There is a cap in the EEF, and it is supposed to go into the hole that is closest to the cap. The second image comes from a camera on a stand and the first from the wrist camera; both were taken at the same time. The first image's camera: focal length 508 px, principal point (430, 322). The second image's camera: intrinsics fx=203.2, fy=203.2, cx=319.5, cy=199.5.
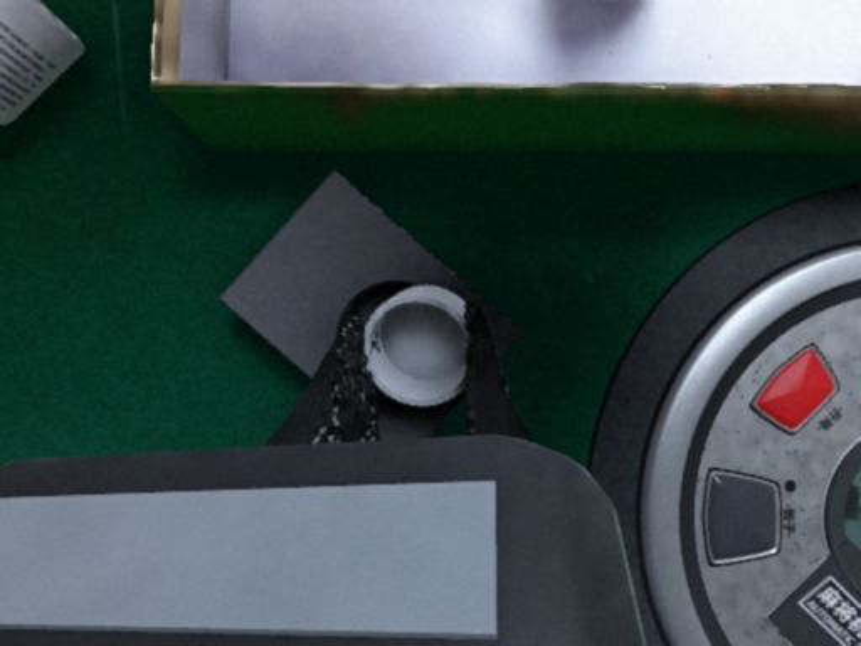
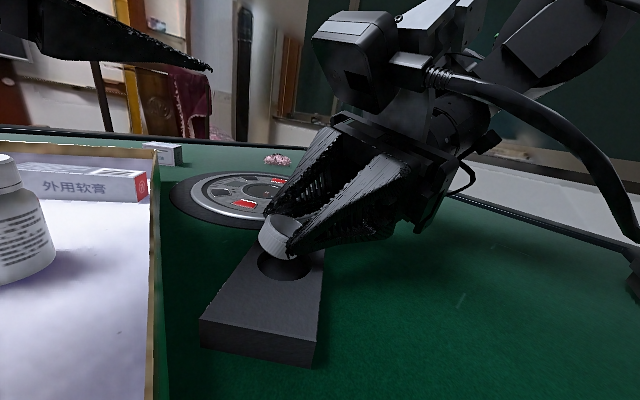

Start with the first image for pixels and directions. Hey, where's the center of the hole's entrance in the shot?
(395, 339)
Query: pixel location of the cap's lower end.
(428, 335)
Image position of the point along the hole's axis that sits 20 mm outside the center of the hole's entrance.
(391, 338)
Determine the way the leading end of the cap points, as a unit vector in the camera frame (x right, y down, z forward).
[0.17, -0.26, 0.95]
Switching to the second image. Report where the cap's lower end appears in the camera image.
(278, 244)
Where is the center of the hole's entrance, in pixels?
(285, 261)
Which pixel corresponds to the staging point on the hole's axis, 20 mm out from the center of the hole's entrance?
(288, 235)
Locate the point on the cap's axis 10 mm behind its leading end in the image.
(285, 233)
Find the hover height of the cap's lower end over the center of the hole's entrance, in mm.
7.5 mm
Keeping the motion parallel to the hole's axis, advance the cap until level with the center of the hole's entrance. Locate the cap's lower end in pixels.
(277, 253)
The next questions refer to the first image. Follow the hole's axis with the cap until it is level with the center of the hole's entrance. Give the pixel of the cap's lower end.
(427, 335)
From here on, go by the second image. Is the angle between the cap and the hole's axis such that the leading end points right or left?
Left
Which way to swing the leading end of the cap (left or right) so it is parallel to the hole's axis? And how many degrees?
Right, 21°
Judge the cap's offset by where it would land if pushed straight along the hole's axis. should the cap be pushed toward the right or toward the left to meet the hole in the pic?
toward the right
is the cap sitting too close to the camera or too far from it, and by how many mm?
too far from the camera, 8.0 mm
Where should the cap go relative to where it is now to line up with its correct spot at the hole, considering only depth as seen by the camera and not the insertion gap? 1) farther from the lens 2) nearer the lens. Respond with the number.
2
